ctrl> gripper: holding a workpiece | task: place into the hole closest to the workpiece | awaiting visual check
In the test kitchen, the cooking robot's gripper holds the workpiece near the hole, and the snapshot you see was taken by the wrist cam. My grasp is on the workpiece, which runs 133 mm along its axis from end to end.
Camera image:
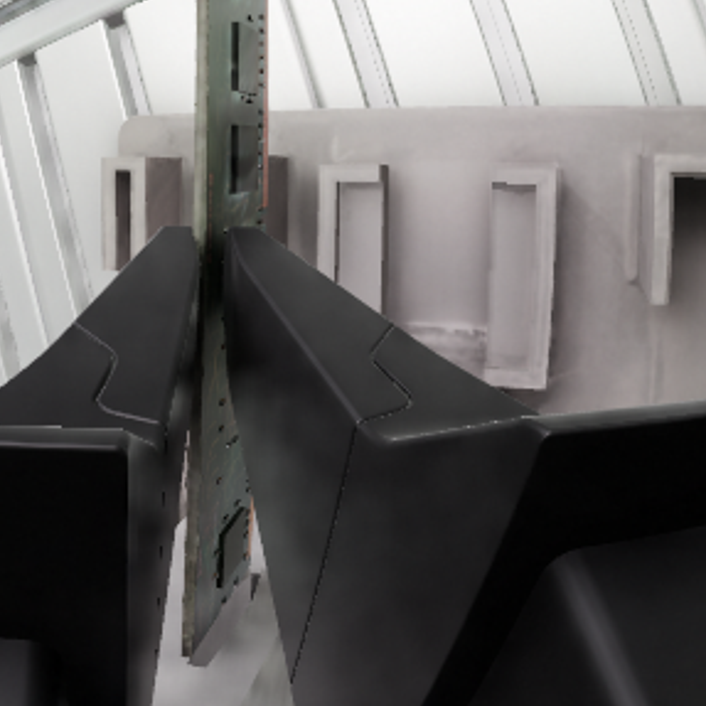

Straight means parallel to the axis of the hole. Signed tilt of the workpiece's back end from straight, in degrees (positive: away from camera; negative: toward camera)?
-1.8°

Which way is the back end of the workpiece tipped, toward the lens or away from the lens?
Toward the lens

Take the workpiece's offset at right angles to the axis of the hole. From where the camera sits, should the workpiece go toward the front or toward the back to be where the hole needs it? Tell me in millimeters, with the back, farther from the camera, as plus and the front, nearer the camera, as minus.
-2 mm

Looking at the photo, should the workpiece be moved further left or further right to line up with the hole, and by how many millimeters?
Further right, 2 mm
